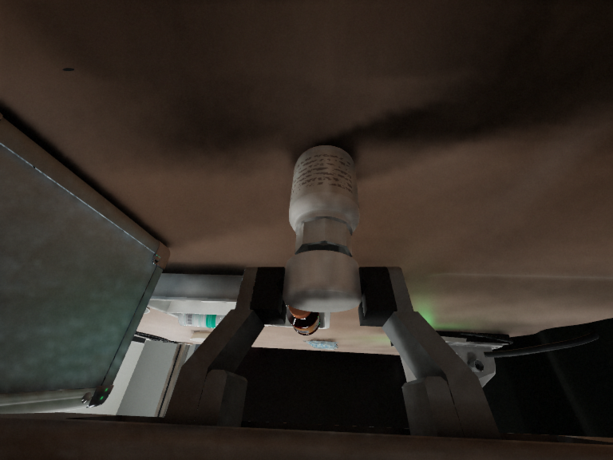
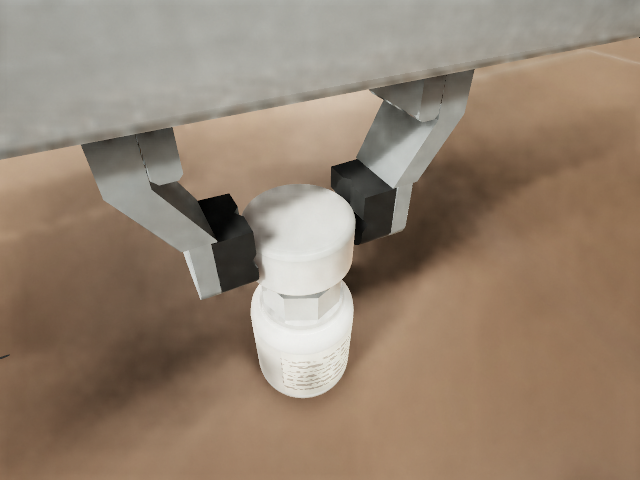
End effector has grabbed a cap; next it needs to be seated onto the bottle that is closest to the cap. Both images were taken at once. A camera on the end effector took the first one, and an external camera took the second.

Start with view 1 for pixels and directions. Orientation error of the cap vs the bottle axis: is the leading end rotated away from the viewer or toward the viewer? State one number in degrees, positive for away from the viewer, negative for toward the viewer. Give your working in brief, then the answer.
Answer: If it were straight, the cap would be seen about 67° from end-on
It's seen about 65° from end-on
Its back end leans 67 - 65 = 2° toward the viewer, so its leading end points away from the viewer
=> 2
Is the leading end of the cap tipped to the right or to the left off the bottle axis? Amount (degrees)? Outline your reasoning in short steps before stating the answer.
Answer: Leading end at (321, 267)
10 mm back along its center line: (321, 291)
If it were straight, that would be at (321, 291)
The difference has a component of 0.3 px to the right
At about 2.61 px/mm, that's 0.3 / 2.61 = 0.1 mm
Its back end leans asin(0.1 / 10) = 1° that way, so its leading end points to the left
=> Left, 1 degree
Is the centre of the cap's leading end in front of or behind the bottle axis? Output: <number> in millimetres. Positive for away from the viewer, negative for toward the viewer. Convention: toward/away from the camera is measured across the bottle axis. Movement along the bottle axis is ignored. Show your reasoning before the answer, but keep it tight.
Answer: View 1: leading end at (321, 267), bottle at (323, 255)
View 2: leading end at (299, 254), bottle at (301, 266)
Let g be the gap along the axis, d the offset away from view 1's camera, and s the offset to the right in view 1
s ≈ -0.5 mm
In view 1 it looks 5.1 mm out along the axis: 0.89 g + 0.45 d = 5.1
In view 2 it looks 3.3 mm out along the axis: 0.65 g - 0.69 d + 0.3 s = 3.3
Solving: g = 5.6 mm, d = 0.3 mm
=> 0.3
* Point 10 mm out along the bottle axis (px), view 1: (322, 277)
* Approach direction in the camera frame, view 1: [0.06, -0.84, 0.54]
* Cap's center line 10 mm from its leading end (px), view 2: (298, 228)
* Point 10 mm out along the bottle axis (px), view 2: (300, 242)
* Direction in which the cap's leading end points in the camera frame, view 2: [-0.01, 0.73, 0.69]
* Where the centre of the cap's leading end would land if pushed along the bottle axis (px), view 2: (299, 268)
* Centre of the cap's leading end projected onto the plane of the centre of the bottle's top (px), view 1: (322, 255)
